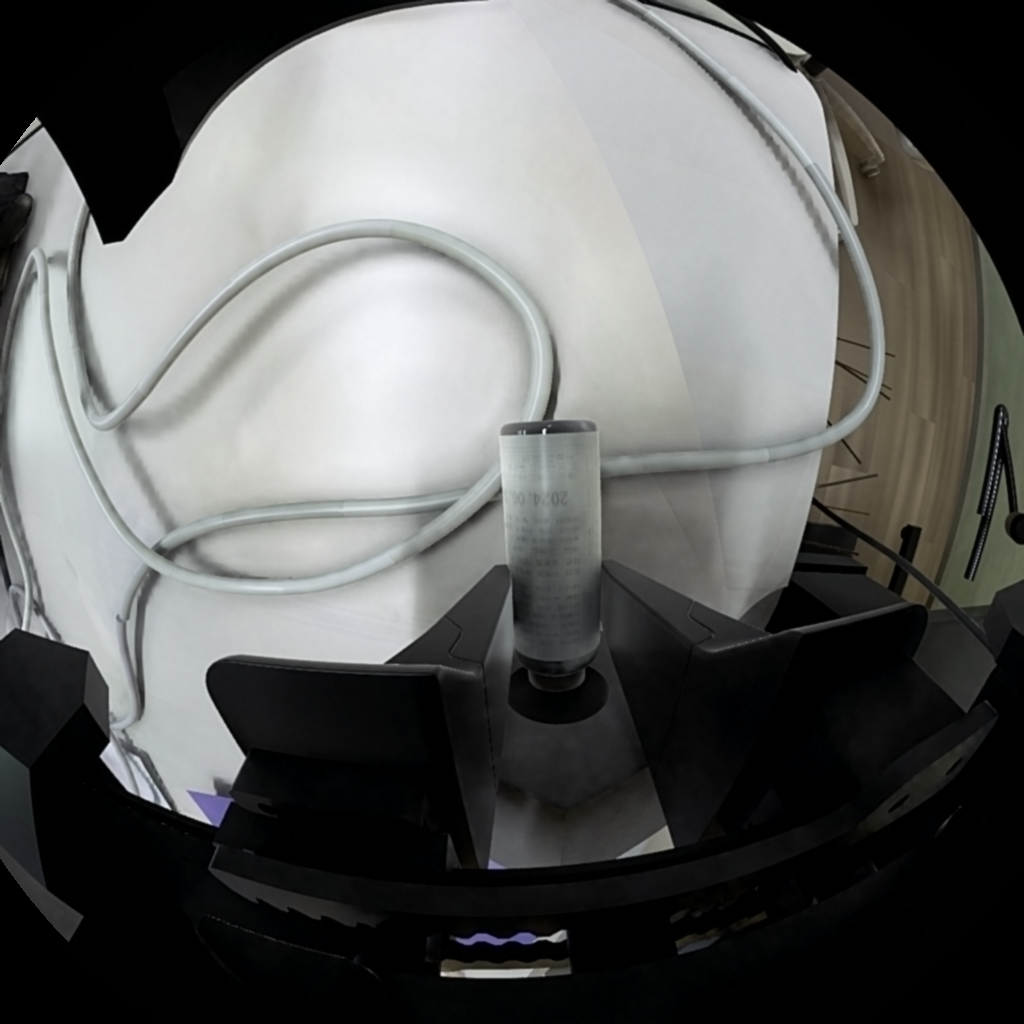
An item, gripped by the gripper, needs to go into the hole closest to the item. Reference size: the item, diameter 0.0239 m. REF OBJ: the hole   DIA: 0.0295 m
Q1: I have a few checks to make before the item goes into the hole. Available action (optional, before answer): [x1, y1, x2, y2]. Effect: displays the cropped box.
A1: [350, 370, 800, 820]
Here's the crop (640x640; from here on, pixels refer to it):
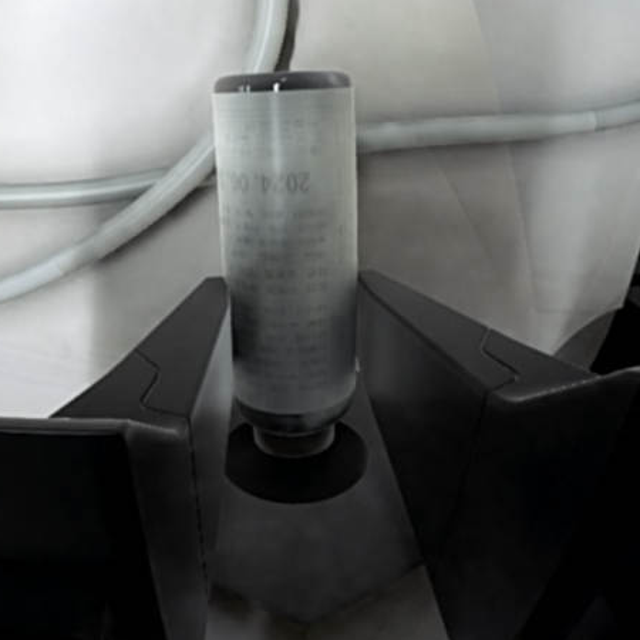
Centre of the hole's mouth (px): x=294, y=453
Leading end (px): x=294, y=435
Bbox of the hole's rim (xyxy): [219, 411, 368, 503]
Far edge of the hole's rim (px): x=295, y=411
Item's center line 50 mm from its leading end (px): x=287, y=188
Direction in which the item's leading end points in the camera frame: [0.06, 0.98, 0.20]
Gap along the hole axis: 2.2 mm
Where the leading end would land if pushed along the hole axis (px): x=293, y=443
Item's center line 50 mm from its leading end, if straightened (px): x=298, y=192

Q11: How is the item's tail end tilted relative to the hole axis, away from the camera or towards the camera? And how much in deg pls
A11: Away, 3°

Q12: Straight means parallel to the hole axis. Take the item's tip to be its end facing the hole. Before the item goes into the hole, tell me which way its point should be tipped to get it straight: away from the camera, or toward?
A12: Away

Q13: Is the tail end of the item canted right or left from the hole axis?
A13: Left

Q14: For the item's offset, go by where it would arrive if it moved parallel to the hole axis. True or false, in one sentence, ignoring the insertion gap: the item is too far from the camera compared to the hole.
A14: True, it is too far from the camera.

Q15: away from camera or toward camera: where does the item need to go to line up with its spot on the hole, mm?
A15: toward camera, 3.3 mm

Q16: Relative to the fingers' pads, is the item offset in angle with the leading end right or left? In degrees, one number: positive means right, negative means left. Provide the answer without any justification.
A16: 1
